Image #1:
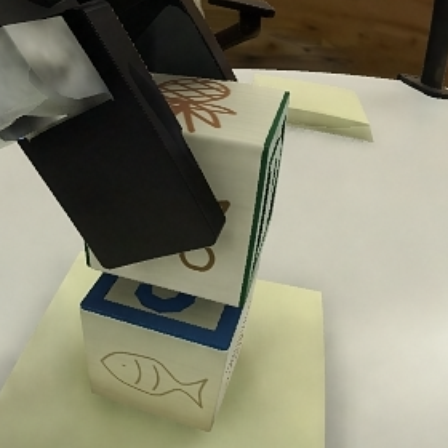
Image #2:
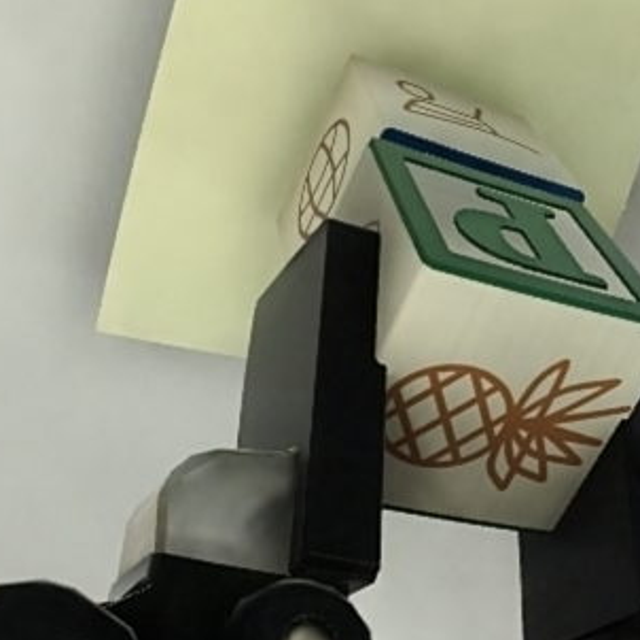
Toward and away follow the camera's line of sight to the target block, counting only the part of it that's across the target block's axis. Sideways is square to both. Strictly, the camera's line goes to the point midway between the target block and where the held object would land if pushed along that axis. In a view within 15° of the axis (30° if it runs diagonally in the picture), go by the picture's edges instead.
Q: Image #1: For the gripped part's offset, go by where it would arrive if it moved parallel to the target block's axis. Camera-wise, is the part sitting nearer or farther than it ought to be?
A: farther
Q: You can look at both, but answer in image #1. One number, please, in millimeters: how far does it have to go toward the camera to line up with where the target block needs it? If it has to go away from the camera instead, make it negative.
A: +3.4 mm
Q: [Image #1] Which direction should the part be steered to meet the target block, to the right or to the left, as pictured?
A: It should be steered to the left.
